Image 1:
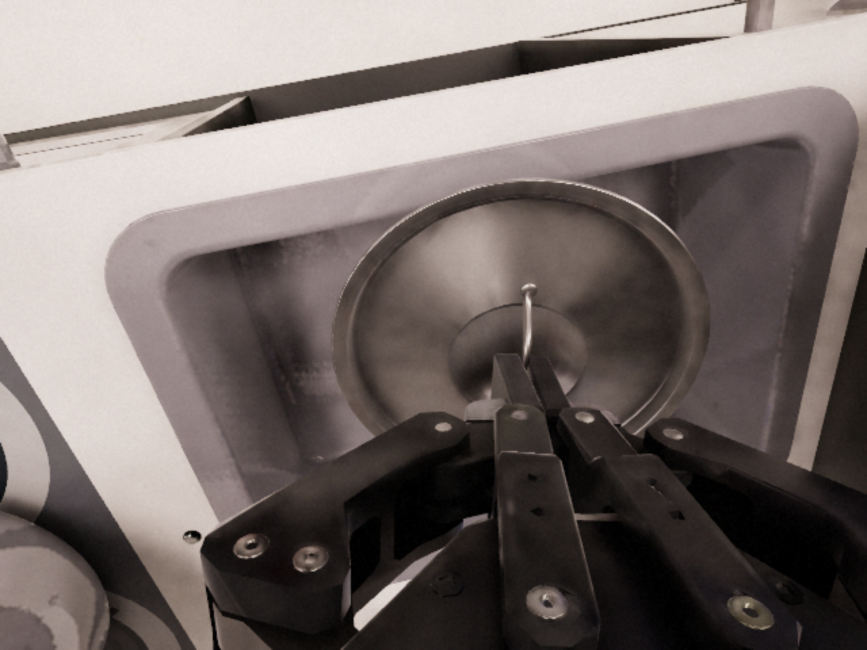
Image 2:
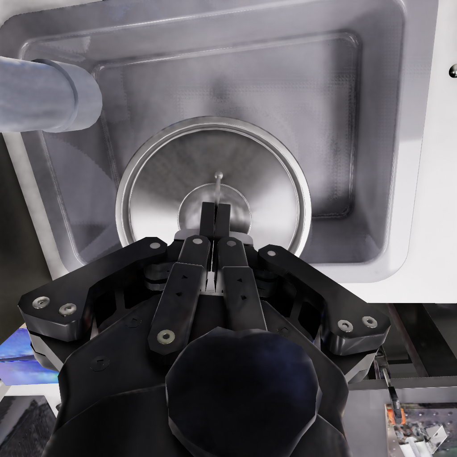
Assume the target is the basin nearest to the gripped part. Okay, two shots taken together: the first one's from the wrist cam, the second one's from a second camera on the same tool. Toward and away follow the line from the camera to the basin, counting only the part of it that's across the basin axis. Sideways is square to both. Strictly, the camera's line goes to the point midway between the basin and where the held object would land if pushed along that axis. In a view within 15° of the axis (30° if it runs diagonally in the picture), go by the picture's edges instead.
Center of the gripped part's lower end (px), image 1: (513, 345)
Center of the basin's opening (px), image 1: (517, 391)
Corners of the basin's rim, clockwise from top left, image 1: (144, 264), (822, 129), (759, 473), (287, 588)
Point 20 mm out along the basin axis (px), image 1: (534, 422)
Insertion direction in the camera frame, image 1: [-0.16, -0.45, 0.88]
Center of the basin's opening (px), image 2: (207, 159)
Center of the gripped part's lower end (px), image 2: (214, 215)
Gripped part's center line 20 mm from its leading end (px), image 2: (214, 224)
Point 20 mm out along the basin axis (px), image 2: (200, 165)
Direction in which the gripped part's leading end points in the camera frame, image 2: [-0.04, -0.29, 0.96]
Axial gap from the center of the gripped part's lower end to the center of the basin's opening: 18 mm
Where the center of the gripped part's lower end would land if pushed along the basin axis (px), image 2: (219, 206)
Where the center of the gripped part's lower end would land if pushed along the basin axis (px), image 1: (499, 321)

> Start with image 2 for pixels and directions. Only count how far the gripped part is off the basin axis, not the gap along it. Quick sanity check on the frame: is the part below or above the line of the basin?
Below

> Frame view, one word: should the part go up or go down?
up

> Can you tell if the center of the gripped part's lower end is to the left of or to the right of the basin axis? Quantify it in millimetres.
Right, 7 mm

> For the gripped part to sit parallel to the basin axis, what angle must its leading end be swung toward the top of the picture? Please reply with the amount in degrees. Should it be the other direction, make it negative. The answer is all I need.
6

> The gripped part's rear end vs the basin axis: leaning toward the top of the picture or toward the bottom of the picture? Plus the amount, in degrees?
Up, 6°

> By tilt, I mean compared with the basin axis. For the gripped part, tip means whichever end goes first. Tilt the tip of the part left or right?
Right

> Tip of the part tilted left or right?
Left

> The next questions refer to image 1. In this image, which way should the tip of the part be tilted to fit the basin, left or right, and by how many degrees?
Left, 12 degrees

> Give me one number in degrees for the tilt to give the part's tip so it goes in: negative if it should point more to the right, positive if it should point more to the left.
+12°
